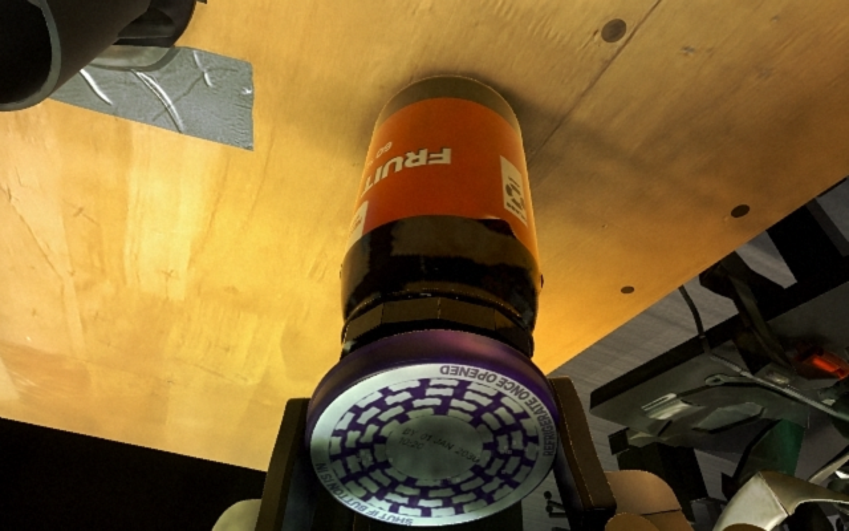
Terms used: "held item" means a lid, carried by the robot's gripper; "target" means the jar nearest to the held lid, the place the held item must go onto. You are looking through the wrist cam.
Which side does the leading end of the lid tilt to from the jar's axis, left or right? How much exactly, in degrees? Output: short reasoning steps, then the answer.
Leading end at (432, 425)
10 mm back along its center line: (434, 458)
If it were straight, that would be at (430, 464)
The difference has a component of 3.6 px right
At about 3.94 px/mm, that's 3.6 / 3.94 = 0.9 mm
Its rear end leans asin(0.9 / 10) = 5° that way, so its leading end points left
Answer: Left, 5°
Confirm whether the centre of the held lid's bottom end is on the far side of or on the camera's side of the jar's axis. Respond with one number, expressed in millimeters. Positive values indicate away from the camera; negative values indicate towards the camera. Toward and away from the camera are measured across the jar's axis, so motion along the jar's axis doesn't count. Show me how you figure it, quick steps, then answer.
Leading end at (432, 425), jar at (435, 375)
Gap along the axis ≈ 18.6 mm
Pushed straight on, it lands at (435, 364)
Its miss has a component of 10.7 px towards the camera
Scale that way ≈ 1.63 px/mm
Offset = 10.7 / 1.63 = 6.6 mm
Answer: -6.6
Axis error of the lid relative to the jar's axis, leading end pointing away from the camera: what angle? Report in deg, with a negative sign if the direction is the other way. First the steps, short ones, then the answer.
If it were straight, the lid would be seen about 68° from end-on
It's seen about 50° from end-on
Its rear end leans 68 - 50 = 18° towards the camera, so its leading end points away from the camera
Answer: 18
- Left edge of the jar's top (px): (337, 369)
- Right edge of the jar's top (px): (534, 381)
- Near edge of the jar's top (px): (438, 318)
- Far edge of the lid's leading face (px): (431, 500)
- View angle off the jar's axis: 62°
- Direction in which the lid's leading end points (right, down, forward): [-0.03, -0.51, 0.86]
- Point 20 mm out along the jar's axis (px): (431, 440)
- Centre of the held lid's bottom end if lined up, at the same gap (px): (432, 435)
